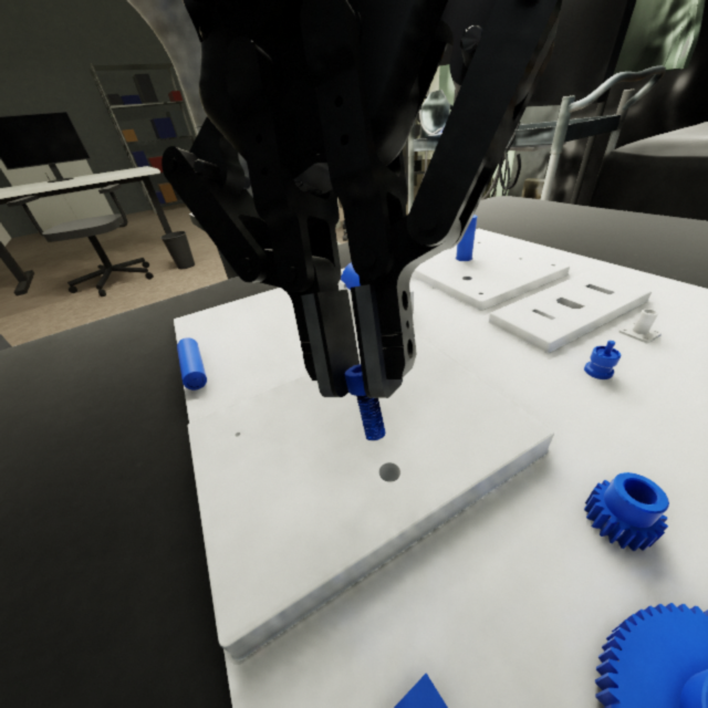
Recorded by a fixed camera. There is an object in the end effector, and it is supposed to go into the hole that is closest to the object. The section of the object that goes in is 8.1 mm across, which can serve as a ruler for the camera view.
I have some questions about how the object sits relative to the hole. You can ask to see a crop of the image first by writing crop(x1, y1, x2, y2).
crop(350, 380, 480, 510)
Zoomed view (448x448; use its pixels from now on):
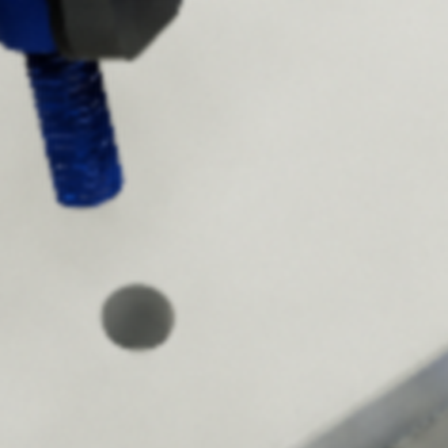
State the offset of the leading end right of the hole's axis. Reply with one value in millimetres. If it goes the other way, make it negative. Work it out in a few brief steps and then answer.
Leading end at (90, 190), hole at (137, 316)
Gap along the axis ≈ 22.2 mm
Pushed straight in, it lands at (100, 306)
Its miss has a component of 36.8 px left
Scale that way ≈ 8.05 px/mm
Offset = 36.8 / 8.05 = 4.6 mm
So: -4.6
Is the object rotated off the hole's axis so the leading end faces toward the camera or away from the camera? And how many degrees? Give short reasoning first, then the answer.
Leading end at (90, 190)
10 mm back along its center line: (72, 111)
If it were straight, that would be at (85, 129)
The difference has a component of 23.1 px away from the camera
At about 6.93 px/mm, that's 23.1 / 6.93 = 3.3 mm
Its tail end leans asin(3.3 / 10) = 19° that way, so its leading end points toward the camera
So: 19° toward
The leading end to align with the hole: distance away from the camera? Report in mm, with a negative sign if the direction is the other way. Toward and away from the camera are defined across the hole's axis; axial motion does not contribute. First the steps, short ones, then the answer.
Leading end at (90, 190), hole at (137, 316)
Gap along the axis ≈ 22.2 mm
Pushed straight in, it lands at (100, 306)
Its miss has a component of 11.5 px away from the camera
Scale that way ≈ 7.21 px/mm
Offset = 11.5 / 7.21 = 1.6 mm
So: -1.6
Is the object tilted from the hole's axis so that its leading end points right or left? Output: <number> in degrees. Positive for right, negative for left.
7
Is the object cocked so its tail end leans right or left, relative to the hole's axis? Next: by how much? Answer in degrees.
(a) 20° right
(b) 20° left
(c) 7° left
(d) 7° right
c
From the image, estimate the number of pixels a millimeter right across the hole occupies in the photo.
8.1
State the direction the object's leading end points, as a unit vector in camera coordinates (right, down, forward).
[0.21, 0.94, 0.28]
